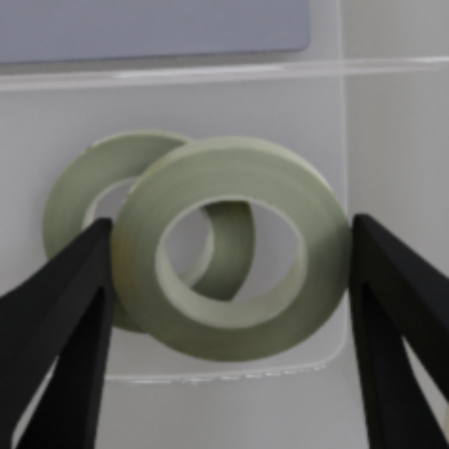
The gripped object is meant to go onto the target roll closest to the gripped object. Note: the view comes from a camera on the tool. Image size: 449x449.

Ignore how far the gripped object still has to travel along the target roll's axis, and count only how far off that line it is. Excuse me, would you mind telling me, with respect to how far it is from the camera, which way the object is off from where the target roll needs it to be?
Too near the camera

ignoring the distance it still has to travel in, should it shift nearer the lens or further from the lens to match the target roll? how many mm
further from the lens, 1.4 mm

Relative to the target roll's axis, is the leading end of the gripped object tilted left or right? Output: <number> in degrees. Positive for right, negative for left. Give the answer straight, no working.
+3

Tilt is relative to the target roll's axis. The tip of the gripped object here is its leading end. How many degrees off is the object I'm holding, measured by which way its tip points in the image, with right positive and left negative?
3°

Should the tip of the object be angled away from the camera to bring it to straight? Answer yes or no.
yes
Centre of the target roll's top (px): [147, 240]
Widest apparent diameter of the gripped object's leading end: 227 px
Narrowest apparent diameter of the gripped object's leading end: 203 px
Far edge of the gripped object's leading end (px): [228, 339]
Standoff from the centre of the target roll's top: 0.68 cm
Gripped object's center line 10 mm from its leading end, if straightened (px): [234, 261]
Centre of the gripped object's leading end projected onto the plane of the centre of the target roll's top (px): [229, 236]
